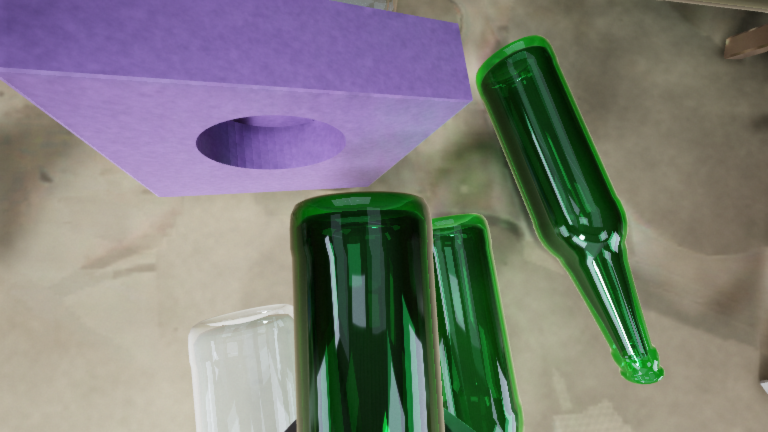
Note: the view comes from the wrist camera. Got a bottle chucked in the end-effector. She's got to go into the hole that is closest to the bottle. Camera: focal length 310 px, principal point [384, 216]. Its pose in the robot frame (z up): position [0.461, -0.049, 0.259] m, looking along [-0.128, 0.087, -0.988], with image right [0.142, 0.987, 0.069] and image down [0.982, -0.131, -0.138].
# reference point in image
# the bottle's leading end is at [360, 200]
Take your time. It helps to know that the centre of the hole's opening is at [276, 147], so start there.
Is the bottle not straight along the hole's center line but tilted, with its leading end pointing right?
Yes
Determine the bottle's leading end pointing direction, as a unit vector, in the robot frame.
[-1.00, 0.08, 0.04]
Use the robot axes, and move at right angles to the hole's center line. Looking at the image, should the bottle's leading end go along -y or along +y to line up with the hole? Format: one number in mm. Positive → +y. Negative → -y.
-37
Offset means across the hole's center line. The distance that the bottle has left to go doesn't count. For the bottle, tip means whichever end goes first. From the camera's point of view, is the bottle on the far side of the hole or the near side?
The near side
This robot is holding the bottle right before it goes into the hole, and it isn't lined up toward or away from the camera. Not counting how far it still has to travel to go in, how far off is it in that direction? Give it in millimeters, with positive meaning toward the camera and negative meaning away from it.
+7 mm
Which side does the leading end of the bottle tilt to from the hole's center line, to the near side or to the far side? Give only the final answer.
Near side
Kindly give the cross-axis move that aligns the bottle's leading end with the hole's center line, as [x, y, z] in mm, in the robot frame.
[0.0, -37.2, -3.2]
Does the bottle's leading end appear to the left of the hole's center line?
No
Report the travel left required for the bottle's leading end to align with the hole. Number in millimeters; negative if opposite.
37
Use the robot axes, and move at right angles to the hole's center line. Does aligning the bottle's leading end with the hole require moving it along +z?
No
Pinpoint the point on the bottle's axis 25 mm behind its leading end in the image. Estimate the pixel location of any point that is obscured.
[363, 253]
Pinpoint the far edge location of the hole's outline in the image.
[286, 168]
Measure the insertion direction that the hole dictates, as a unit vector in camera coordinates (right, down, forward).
[-0.14, -0.98, 0.13]
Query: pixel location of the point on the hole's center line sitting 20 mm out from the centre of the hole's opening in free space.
[280, 187]
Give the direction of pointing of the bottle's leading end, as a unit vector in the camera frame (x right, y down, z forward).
[-0.06, -0.99, 0.09]
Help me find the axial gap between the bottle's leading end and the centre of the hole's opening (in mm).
32
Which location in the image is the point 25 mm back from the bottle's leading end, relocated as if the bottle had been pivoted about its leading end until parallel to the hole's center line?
[367, 252]
